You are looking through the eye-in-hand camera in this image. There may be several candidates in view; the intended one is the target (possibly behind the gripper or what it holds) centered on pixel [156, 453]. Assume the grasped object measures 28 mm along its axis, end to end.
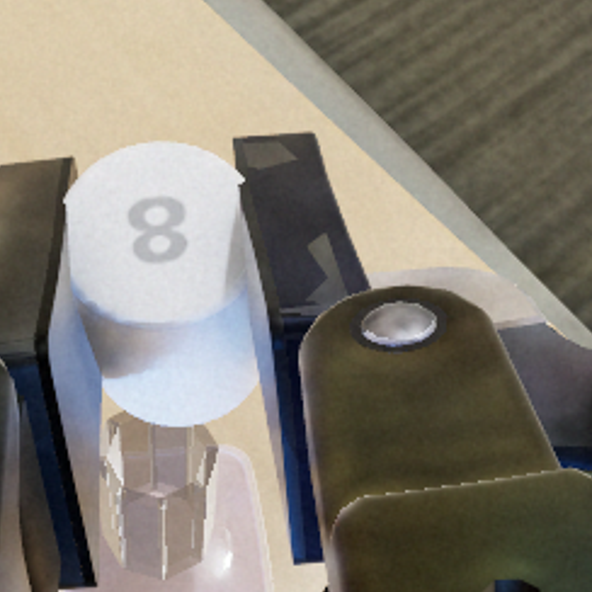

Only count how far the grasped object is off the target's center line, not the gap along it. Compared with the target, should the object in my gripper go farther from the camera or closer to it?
It should go closer to the camera.
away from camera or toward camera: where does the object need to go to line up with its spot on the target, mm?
toward camera, 5.0 mm
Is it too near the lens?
No
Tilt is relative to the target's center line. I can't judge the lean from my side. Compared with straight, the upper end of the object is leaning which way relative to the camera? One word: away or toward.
toward
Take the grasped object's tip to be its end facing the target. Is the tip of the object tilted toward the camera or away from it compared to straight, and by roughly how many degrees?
Away from the camera, 9°
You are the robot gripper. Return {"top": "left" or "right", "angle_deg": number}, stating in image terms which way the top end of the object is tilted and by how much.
{"top": "left", "angle_deg": 4}
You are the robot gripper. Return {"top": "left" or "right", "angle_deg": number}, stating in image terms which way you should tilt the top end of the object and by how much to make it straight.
{"top": "right", "angle_deg": 4}
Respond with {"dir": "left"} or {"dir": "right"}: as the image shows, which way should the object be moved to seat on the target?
{"dir": "left"}
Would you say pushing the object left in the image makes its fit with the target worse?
No
